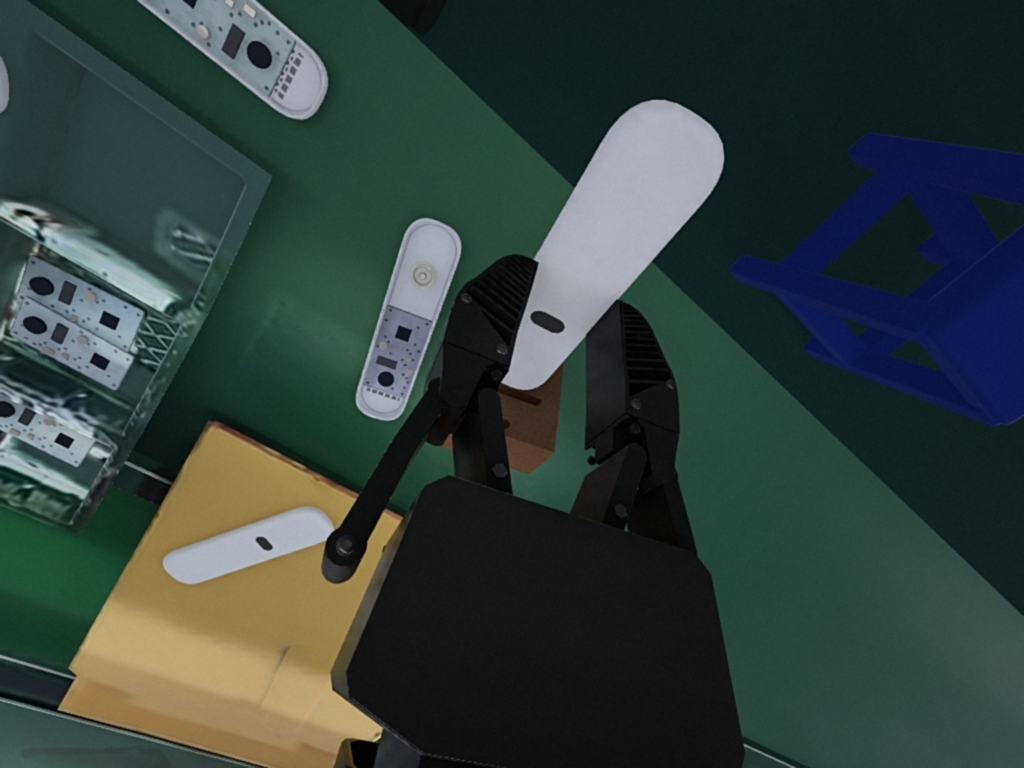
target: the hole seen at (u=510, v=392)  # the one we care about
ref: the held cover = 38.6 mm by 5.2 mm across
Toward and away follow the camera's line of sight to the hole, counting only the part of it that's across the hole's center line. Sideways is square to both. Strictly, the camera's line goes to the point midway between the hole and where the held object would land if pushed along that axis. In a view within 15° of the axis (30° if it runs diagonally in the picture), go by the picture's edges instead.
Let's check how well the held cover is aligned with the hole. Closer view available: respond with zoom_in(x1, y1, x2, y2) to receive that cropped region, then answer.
zoom_in(390, 150, 660, 420)
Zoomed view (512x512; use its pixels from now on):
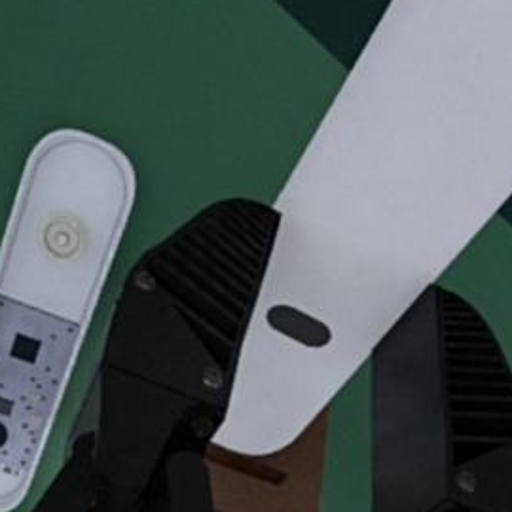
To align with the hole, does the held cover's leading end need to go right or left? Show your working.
Leading end at (214, 438), hole at (229, 460)
Gap along the axis ≈ 3.9 mm
Pushed straight in, it lands at (209, 445)
Its miss has a component of 24.4 px left
Scale that way ≈ 3.29 px/mm
Offset = 24.4 / 3.29 = 7.4 mm
=> Right
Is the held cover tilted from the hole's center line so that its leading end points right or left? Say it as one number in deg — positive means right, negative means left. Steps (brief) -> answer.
Leading end at (214, 438)
50 mm back along its center line: (285, 340)
If it were straight, that would be at (284, 339)
The difference has a component of 1.4 px right
At about 3.96 px/mm, that's 1.4 / 3.96 = 0.4 mm
Its tail end leans asin(0.4 / 50) = 0° that way
=> 0
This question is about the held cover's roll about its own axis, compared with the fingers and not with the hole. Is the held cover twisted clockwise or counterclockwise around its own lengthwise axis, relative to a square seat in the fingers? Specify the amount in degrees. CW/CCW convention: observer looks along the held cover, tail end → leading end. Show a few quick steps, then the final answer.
Across its leading end, its midline runs from (183, 424) to (244, 453)
Square in the fingers, that would run from (183, 426) to (244, 450)
So it's rolled about 6° clockwise
=> 6 degrees clockwise
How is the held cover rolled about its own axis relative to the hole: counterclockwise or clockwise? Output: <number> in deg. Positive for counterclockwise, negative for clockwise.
-6
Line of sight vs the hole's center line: 37 degrees
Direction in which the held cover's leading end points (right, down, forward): [-0.38, 0.49, 0.79]
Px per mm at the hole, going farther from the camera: 2.6
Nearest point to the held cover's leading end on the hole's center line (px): (233, 453)
